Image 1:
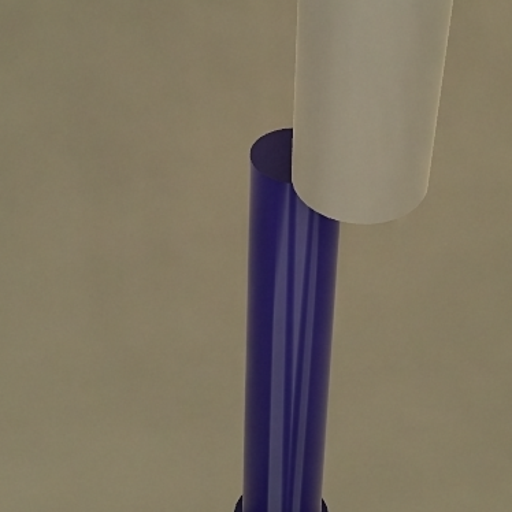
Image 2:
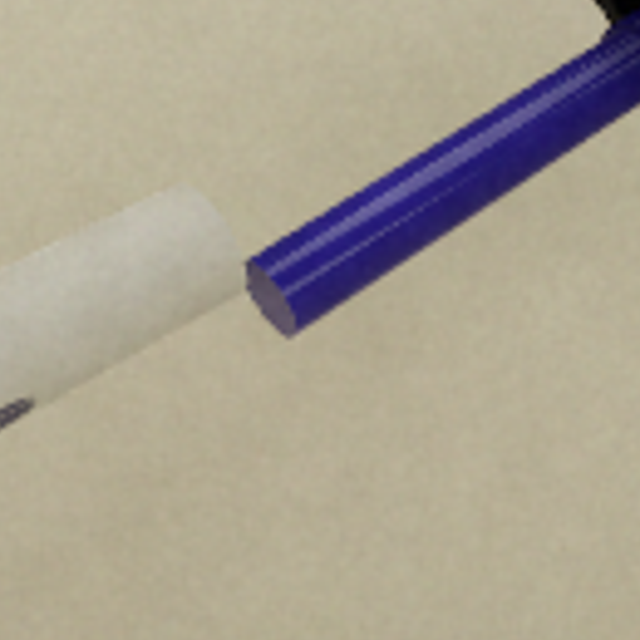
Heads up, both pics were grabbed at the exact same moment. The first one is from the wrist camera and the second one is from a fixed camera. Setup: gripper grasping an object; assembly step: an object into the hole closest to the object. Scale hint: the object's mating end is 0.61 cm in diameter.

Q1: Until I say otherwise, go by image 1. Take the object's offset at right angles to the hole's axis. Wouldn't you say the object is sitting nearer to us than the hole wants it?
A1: No
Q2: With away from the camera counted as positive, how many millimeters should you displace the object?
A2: -4 mm
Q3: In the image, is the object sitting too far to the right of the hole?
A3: No
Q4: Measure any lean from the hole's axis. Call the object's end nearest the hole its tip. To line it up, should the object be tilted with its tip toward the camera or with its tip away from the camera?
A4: Tilt it 4° with its tip toward the camera.
